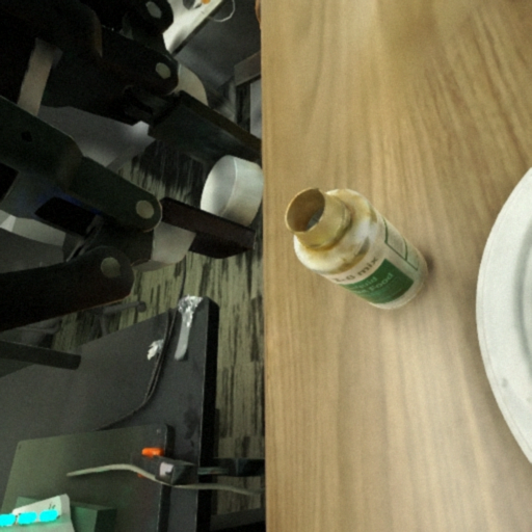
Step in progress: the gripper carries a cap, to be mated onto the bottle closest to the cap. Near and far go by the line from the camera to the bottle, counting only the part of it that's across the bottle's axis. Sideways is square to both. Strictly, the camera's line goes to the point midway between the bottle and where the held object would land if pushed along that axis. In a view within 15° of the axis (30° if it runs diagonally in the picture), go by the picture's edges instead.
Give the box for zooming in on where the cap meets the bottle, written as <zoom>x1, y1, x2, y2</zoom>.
<zoom>180, 160, 350, 330</zoom>
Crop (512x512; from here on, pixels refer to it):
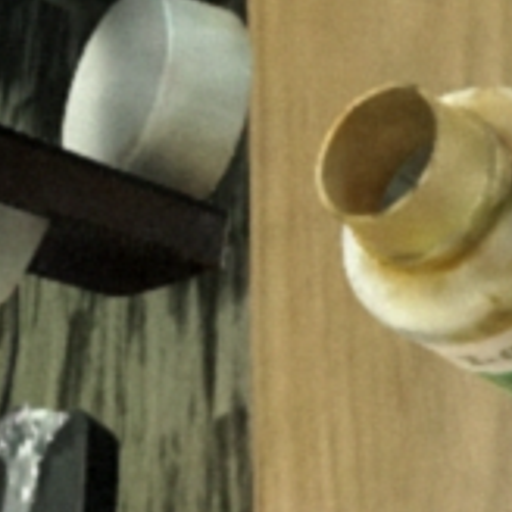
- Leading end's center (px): (192, 119)
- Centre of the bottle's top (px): (376, 151)
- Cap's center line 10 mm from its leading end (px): (121, 94)
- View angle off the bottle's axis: 46°
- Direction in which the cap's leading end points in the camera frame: [0.82, 0.21, 0.53]
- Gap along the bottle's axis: 31.7 mm
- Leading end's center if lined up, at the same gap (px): (229, 43)
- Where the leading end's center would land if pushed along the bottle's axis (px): (344, 217)

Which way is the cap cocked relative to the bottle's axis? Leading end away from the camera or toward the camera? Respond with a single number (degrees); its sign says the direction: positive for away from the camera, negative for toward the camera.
-9

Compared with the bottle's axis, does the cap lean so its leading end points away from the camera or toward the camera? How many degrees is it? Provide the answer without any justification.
Toward, 9°

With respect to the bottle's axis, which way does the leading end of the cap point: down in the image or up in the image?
Up

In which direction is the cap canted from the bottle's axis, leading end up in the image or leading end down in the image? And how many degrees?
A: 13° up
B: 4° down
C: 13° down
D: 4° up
A

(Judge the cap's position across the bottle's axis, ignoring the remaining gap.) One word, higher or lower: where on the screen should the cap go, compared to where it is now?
higher

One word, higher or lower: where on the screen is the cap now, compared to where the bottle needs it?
lower
